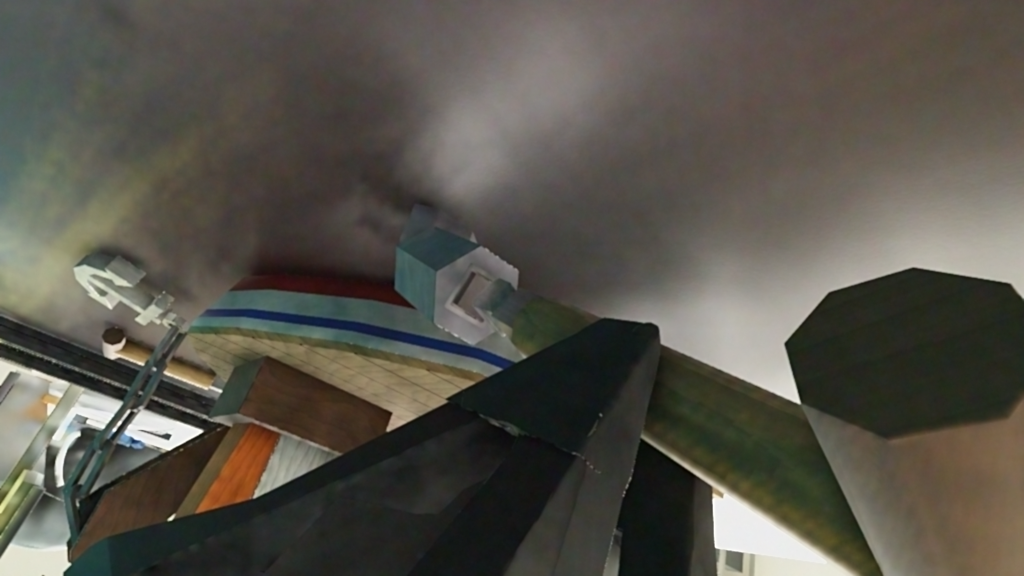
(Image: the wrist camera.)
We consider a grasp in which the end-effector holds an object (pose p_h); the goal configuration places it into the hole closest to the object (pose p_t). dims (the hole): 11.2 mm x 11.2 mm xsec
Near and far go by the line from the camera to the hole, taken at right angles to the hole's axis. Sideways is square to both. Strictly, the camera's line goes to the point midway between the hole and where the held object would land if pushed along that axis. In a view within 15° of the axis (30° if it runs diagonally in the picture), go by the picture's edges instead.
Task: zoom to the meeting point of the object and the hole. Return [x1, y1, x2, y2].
[420, 230, 580, 390]
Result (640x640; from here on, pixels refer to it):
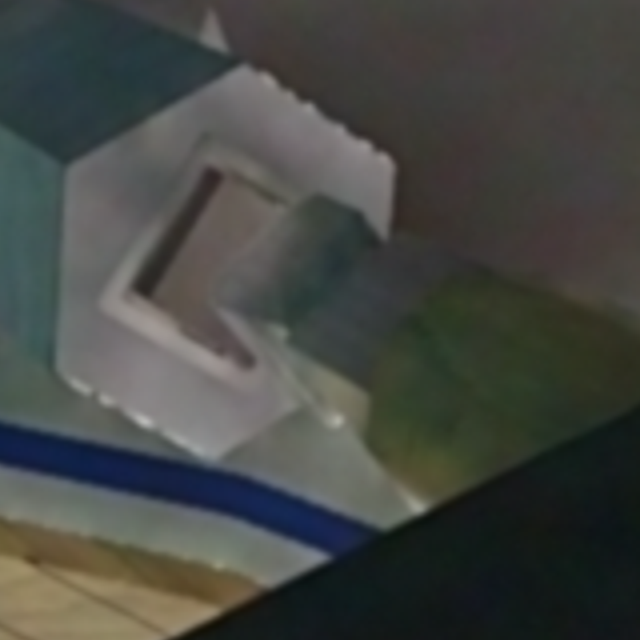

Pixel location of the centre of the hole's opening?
(229, 265)

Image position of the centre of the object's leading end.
(280, 283)

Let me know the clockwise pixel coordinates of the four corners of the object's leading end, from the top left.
(196, 282), (290, 193), (361, 285), (269, 372)

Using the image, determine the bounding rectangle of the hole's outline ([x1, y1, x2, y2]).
[118, 152, 335, 374]

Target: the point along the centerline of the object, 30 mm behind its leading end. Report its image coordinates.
(515, 413)

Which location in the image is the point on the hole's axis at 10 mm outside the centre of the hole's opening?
(290, 303)

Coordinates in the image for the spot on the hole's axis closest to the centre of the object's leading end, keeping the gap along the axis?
(245, 276)

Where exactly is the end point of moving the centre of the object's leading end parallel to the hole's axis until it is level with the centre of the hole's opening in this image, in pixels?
(263, 273)

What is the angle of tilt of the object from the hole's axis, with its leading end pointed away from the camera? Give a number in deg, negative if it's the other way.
-1

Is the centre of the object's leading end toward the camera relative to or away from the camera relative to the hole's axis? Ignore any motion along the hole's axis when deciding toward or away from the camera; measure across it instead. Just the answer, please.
away

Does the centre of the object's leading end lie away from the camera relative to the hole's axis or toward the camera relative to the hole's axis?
away

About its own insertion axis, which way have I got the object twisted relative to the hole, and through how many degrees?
Clockwise, through 18 degrees.

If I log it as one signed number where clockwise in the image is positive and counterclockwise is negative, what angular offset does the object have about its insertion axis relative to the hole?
18°

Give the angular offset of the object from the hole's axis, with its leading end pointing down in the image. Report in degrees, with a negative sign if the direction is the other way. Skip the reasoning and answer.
+1

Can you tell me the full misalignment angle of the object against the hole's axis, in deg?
2 deg
